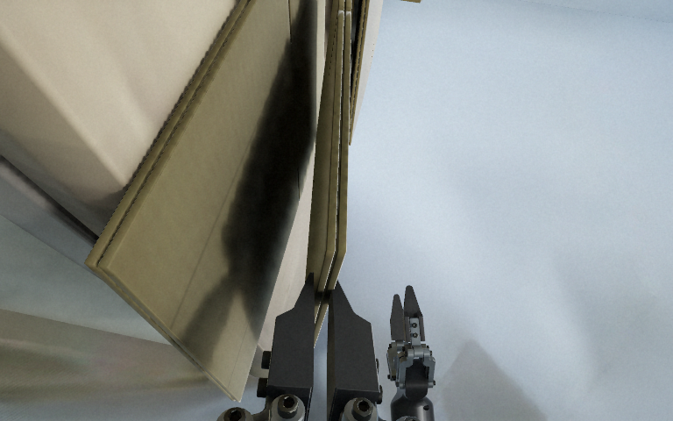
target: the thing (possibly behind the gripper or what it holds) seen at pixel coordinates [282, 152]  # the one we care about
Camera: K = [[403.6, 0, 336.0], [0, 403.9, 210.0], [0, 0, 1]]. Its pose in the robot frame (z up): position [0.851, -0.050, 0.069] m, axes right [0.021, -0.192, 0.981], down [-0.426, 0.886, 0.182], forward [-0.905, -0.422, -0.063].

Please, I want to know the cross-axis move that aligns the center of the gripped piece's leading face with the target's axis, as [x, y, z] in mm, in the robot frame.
[-2.3, -5.0, 0.0]
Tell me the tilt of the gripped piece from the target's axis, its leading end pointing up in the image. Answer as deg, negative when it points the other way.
-4.0
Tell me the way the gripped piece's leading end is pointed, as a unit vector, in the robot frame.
[0.10, 0.14, -0.98]
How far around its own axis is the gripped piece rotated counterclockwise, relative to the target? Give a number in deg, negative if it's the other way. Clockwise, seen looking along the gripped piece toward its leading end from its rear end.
+0.4
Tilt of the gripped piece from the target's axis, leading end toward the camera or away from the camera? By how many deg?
Toward, 9.4°
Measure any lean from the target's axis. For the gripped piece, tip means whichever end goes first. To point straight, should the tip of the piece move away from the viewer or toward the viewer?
away
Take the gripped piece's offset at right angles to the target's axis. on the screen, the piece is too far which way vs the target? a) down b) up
a
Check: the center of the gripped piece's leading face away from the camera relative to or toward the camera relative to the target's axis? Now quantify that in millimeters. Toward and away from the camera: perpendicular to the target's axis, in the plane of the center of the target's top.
Hard to tell from this view: somewhere between 13.0 mm toward and 0.0 mm. A closer look or another angle would help.
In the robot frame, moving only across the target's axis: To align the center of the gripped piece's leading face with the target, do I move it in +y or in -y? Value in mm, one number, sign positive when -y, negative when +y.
+5.0
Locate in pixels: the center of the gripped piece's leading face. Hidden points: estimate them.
(318, 163)
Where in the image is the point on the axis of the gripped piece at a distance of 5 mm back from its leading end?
(325, 164)
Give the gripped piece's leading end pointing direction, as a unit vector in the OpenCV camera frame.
[-0.99, -0.10, -0.09]
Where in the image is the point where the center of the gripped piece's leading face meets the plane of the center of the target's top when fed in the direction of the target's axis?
(279, 156)
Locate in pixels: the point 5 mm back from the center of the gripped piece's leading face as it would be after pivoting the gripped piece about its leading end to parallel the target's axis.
(325, 164)
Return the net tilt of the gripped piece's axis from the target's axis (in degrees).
10.2°
